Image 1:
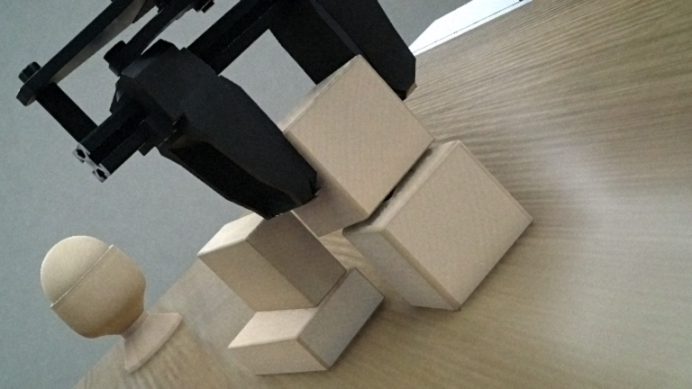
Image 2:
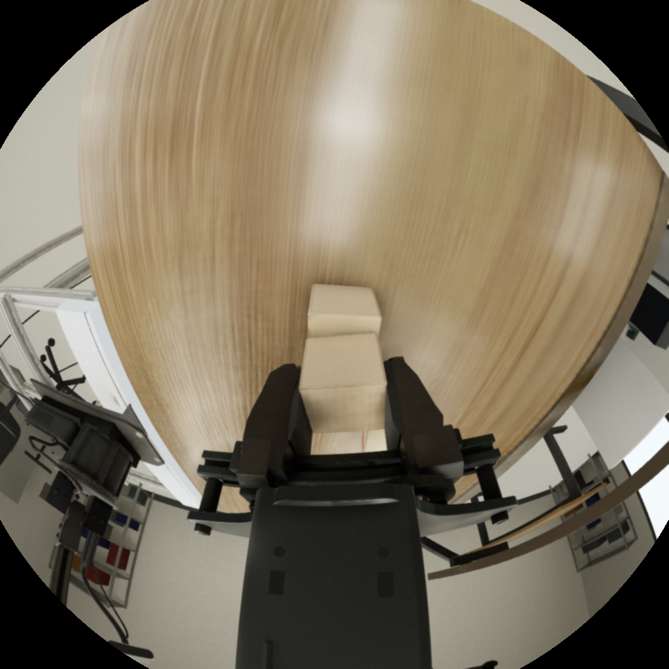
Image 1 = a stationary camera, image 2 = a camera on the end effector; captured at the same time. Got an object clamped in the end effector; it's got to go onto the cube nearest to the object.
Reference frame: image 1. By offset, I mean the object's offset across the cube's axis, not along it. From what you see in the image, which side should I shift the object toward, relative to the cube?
The right

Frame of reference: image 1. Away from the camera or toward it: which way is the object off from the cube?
away

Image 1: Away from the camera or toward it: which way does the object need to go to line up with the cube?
toward
